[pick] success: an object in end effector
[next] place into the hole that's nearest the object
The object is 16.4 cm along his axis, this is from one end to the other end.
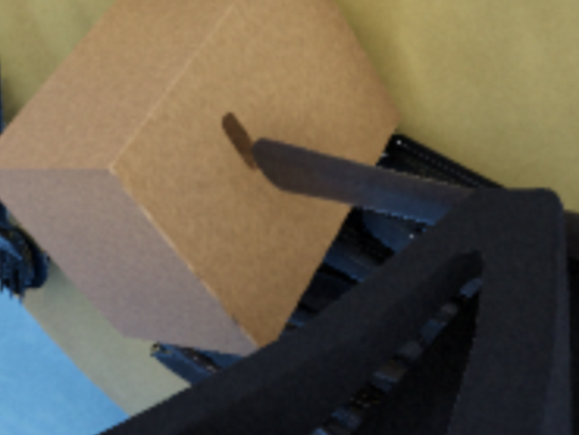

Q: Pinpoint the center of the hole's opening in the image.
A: (242, 142)

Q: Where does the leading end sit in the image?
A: (266, 163)

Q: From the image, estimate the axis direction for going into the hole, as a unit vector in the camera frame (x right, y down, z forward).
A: [-0.77, 0.09, 0.63]

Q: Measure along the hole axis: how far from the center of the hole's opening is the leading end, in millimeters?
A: 9.7 mm

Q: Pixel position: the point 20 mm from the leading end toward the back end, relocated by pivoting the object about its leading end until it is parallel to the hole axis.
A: (346, 161)

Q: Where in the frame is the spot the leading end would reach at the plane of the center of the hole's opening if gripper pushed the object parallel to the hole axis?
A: (231, 163)

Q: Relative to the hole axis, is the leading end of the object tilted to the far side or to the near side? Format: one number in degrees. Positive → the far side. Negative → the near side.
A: +10

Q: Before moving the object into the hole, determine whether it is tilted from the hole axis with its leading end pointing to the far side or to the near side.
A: far side

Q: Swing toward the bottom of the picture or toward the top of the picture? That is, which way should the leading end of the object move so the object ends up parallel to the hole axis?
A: down

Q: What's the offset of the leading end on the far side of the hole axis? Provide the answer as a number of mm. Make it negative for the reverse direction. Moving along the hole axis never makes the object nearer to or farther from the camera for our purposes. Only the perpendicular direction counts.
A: -3.4
